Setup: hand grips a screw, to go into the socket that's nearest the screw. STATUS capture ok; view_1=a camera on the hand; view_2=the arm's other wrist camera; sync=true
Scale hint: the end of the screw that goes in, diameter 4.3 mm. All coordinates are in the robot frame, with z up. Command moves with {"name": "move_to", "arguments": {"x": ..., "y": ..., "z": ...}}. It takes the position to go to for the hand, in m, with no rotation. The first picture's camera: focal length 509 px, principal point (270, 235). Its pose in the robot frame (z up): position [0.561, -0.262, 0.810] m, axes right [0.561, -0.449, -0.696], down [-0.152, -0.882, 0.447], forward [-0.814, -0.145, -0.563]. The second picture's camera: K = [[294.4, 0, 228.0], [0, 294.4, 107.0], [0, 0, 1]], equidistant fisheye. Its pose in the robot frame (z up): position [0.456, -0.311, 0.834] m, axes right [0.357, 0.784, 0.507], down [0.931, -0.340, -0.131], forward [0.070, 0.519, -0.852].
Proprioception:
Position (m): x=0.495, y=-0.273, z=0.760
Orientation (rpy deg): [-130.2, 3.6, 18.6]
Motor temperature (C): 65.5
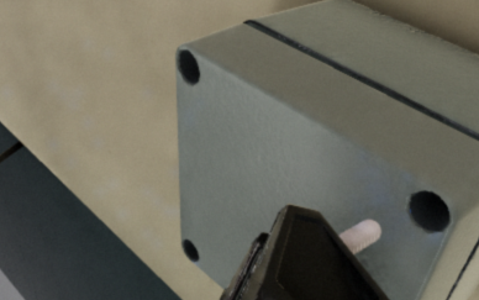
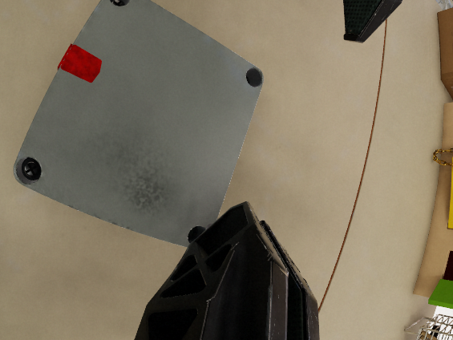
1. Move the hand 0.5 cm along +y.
{"name": "move_to", "arguments": {"x": 0.495, "y": -0.268, "z": 0.760}}
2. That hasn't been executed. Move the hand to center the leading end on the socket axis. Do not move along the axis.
{"name": "move_to", "arguments": {"x": 0.500, "y": -0.275, "z": 0.760}}
